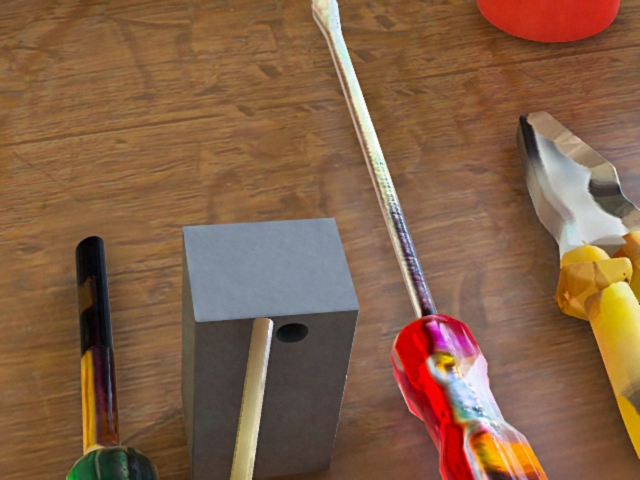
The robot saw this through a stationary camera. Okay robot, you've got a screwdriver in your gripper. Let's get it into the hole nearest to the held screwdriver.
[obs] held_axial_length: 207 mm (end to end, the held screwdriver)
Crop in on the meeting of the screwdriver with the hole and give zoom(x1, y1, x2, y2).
zoom(180, 220, 360, 400)
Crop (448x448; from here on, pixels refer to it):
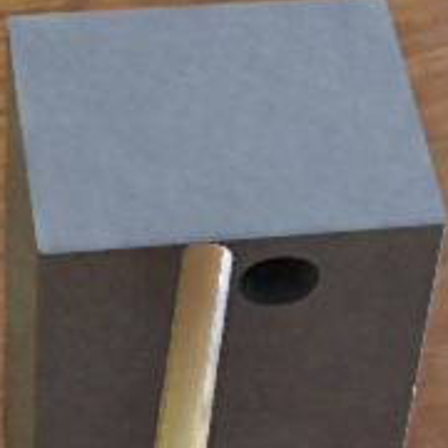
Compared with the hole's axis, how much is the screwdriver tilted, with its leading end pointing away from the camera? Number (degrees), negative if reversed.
-11
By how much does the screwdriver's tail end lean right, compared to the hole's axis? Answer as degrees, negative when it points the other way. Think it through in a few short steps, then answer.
Leading end at (209, 251)
10 mm back along its center line: (188, 350)
If it were straight, that would be at (225, 337)
The difference has a component of 39.0 px left
At about 11.29 px/mm, that's 39.0 / 11.29 = 3.5 mm
Its tail end leans asin(3.5 / 10) = 20° that way, so its leading end points right
So: -20
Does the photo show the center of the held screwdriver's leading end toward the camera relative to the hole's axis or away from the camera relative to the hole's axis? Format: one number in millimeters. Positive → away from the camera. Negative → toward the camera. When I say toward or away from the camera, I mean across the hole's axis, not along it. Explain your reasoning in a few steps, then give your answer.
Leading end at (209, 251), hole at (278, 281)
Gap along the axis ≈ 3.1 mm
Pushed straight in, it lands at (204, 226)
Its miss has a component of 69.4 px toward the camera
Scale that way ≈ 6.83 px/mm
Offset = 69.4 / 6.83 = 10.2 mm
So: -10.2
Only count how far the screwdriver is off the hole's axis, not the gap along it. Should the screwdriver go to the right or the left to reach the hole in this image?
The right
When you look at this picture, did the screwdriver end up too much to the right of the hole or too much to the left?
left
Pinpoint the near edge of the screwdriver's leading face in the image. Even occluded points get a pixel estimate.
(204, 239)
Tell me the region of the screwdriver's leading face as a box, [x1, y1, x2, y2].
[184, 239, 233, 263]
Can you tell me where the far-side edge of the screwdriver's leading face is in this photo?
(213, 263)
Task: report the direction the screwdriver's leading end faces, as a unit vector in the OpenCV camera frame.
[0.15, -0.84, 0.52]
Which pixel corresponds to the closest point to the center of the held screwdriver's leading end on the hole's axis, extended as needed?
(284, 306)
